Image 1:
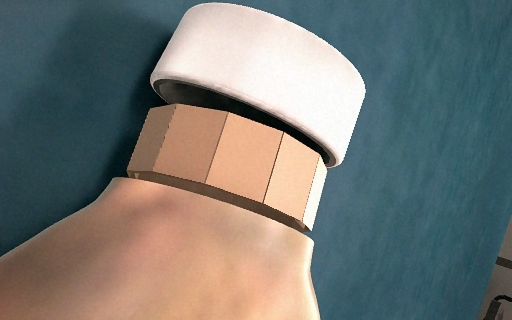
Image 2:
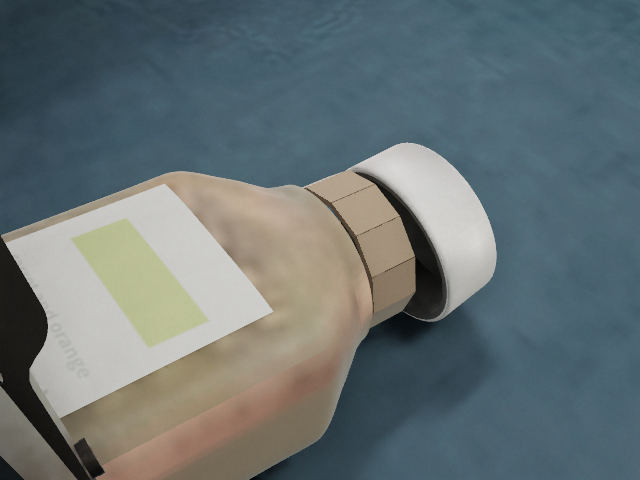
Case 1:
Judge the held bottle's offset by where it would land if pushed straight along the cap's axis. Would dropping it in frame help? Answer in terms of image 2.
Yes

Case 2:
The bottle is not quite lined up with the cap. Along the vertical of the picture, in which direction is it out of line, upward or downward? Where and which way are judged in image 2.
Upward

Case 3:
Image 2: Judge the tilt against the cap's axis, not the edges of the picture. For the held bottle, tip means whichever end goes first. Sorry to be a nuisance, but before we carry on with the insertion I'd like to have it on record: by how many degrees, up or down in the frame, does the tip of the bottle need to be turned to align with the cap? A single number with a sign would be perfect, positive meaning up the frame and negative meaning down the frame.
+5.7°

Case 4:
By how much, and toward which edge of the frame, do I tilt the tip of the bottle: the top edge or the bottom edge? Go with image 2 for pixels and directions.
5.7° toward the top edge

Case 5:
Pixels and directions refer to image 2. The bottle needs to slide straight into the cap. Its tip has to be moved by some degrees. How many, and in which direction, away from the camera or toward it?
6.5 degrees, toward the camera.

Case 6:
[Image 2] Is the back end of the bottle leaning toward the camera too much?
Yes
